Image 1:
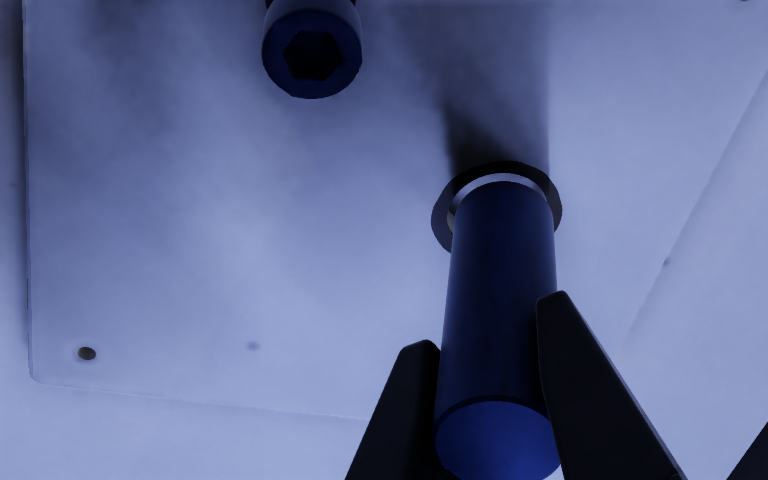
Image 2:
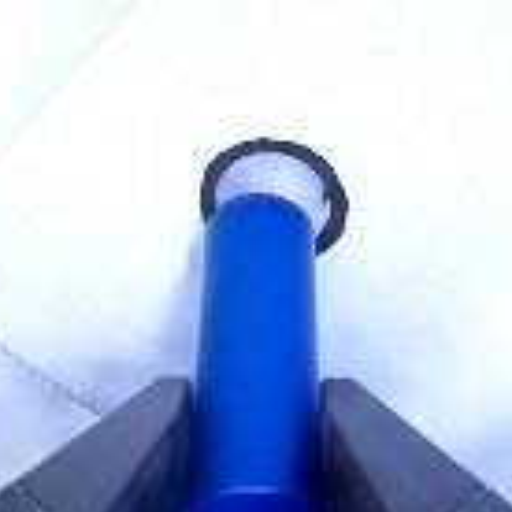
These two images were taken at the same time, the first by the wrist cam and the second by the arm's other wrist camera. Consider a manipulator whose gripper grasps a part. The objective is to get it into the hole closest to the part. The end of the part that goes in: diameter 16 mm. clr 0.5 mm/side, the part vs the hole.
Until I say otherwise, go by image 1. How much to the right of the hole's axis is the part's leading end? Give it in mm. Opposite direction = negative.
0.7

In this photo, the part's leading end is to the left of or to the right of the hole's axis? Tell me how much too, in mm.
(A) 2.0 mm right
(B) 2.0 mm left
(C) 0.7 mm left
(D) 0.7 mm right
D

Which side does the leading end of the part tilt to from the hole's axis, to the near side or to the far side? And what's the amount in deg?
far side, 7°

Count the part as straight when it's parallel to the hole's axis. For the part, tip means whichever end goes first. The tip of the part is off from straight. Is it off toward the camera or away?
away

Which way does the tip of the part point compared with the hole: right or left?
Right

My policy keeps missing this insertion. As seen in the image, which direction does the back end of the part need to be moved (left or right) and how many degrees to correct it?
Right, 9 degrees

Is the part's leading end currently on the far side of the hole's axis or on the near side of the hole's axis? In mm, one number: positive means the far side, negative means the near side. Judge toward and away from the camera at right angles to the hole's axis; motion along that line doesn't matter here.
-2.2

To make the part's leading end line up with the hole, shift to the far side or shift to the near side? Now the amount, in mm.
far side, 2.2 mm
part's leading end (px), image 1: (503, 221)
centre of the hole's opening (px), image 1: (497, 215)
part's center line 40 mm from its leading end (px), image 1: (497, 392)
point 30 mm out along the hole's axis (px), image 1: (529, 339)
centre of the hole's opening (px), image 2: (271, 205)
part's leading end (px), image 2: (259, 234)
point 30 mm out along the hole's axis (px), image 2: (242, 332)
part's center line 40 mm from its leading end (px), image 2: (257, 461)
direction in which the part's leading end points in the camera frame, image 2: [0.01, -0.75, 0.67]
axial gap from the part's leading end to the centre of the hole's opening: 5.0 mm
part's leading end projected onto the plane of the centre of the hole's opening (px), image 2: (263, 216)
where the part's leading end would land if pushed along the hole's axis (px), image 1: (499, 204)
